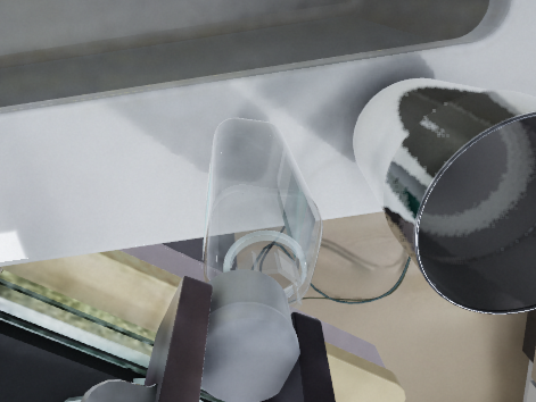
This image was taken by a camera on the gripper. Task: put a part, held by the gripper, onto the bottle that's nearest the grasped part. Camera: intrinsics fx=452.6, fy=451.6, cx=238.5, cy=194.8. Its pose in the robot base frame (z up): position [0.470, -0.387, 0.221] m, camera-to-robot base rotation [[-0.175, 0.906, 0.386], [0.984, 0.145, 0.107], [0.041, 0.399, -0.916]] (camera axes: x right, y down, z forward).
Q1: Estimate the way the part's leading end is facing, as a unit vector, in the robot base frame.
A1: [0.02, 0.00, -1.00]

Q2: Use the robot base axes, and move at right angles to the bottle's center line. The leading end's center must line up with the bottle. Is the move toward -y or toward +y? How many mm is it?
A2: +y, 7.8 mm

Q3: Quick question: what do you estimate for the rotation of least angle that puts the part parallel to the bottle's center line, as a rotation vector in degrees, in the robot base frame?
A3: [0, 1, 0]

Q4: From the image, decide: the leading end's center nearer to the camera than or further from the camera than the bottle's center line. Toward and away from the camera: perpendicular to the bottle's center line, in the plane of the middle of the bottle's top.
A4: Nearer

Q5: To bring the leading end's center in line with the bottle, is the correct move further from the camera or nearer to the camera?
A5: Further
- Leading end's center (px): (241, 308)
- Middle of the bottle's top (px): (270, 297)
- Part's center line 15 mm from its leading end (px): (245, 350)
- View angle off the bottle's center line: 37°
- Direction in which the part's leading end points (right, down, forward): [-0.05, -0.38, 0.92]
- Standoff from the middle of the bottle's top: 6.2 mm
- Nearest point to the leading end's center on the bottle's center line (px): (272, 312)
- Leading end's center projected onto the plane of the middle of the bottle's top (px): (240, 293)
